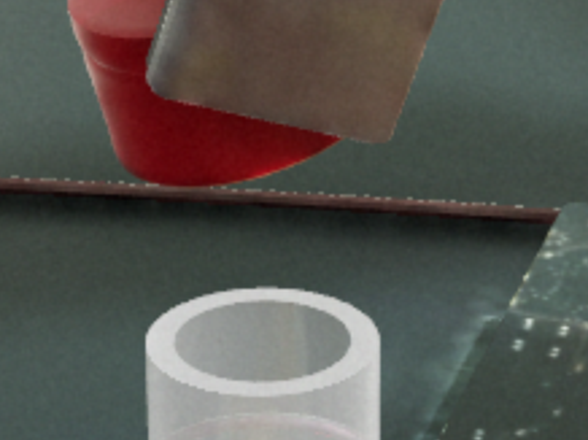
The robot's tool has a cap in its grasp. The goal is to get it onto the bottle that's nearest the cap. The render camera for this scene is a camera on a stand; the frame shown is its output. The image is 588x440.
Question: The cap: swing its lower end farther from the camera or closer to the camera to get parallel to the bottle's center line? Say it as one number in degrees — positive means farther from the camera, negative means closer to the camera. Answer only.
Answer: -4
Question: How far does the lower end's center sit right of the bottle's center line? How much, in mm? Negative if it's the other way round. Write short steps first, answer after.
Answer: Lower end at (253, 109), bottle at (262, 340)
Gap along the axis ≈ 24.9 mm
Pushed straight on, it lands at (256, 320)
Its miss has a component of 5.7 px left
Scale that way ≈ 9.3 px/mm
Offset = 5.7 / 9.3 = 0.6 mm
So: -0.6
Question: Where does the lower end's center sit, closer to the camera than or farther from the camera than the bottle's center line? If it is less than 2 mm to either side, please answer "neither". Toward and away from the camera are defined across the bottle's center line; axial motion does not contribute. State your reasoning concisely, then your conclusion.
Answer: Lower end at (253, 109), bottle at (262, 340)
Gap along the axis ≈ 24.9 mm
Pushed straight on, it lands at (256, 320)
Its miss has a component of 20.4 px farther from the camera
Scale that way ≈ 4.26 px/mm
Offset = 20.4 / 4.26 = 4.8 mm
So: Farther
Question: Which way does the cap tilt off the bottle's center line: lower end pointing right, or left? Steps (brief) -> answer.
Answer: Lower end at (253, 109)
10 mm back along its center line: (226, 27)
If it were straight, that would be at (252, 21)
The difference has a component of 26.3 px left
At about 9.65 px/mm, that's 26.3 / 9.65 = 2.7 mm
Its tail end leans asin(2.7 / 10) = 16° that way, so its lower end points right
So: Right
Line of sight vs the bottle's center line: 63 degrees
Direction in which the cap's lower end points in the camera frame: [0.25, 0.84, 0.49]
